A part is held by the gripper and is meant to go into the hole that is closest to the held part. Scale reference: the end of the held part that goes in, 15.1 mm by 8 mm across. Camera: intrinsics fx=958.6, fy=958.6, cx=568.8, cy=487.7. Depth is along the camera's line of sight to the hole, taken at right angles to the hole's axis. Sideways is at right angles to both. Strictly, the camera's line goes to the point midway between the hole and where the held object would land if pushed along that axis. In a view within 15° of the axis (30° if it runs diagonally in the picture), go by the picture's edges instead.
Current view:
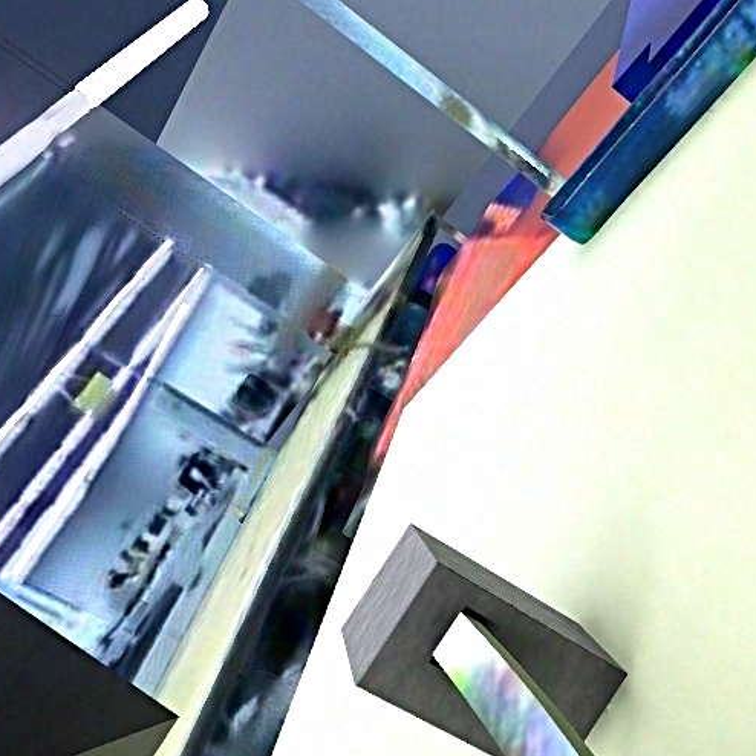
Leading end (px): (456, 638)
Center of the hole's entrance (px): (465, 644)
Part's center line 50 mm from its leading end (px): (518, 713)
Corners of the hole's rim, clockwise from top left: (465, 606), (501, 626), (464, 682), (428, 662)
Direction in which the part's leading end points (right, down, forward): [-0.41, -0.24, 0.88]
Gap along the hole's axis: 7.3 mm
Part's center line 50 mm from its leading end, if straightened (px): (495, 704)
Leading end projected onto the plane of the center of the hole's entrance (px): (452, 630)

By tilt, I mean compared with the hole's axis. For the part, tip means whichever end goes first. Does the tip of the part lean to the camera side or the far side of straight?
It leans to the camera side, by 6.5°.

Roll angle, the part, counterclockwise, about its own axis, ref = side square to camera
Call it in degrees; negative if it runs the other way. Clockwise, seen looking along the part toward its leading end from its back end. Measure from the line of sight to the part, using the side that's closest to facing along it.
18.0

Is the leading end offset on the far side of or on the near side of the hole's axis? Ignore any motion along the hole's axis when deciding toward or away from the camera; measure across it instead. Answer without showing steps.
Near side

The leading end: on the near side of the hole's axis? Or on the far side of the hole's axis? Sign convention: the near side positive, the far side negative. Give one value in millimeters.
6.1

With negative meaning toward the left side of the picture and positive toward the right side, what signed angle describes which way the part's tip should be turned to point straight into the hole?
+4.5°

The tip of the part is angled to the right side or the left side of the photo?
It is angled to the left side.
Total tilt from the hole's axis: 7.9 deg
